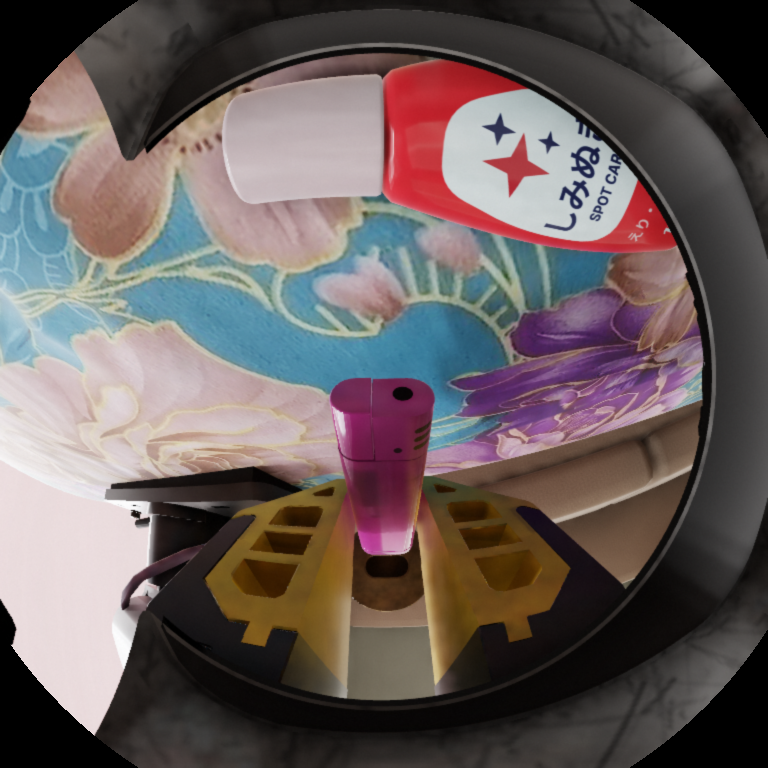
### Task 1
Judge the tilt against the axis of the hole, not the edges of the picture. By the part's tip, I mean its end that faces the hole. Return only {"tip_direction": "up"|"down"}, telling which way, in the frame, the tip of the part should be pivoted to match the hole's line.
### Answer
{"tip_direction": "up"}

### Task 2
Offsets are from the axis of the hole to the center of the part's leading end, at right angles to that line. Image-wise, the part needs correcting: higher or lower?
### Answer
Lower

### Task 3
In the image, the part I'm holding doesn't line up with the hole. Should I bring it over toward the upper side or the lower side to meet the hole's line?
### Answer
lower

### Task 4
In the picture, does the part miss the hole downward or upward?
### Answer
It misses upward in the picture.
